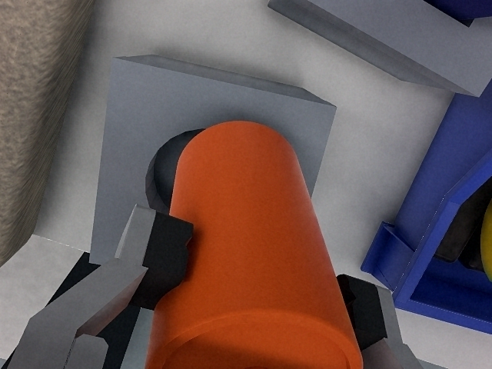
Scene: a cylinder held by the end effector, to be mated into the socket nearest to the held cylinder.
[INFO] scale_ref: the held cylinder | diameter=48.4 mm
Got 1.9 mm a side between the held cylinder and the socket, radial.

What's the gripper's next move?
Swing the cylinder's tail end 3 degrees to the left and 14 degrees nearer to the camera, pivoting on its leading end. Shift the cylinder 12.7 mm to the left and 10.9 mm further from the camera. Then push it straight in.
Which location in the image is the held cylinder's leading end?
(238, 176)
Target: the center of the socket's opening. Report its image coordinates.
(206, 188)
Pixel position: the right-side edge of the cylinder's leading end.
(298, 179)
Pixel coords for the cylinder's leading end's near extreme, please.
(244, 120)
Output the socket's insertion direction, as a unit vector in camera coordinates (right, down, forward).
[-0.03, -0.32, 0.95]
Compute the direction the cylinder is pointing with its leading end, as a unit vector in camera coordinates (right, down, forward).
[-0.06, -0.55, 0.84]
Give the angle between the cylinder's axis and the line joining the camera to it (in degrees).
32 degrees
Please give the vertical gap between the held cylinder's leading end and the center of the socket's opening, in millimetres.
13.6 mm
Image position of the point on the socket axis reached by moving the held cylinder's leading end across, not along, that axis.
(204, 200)
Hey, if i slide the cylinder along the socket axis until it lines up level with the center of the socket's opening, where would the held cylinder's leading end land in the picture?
(237, 166)
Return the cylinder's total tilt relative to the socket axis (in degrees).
15 degrees
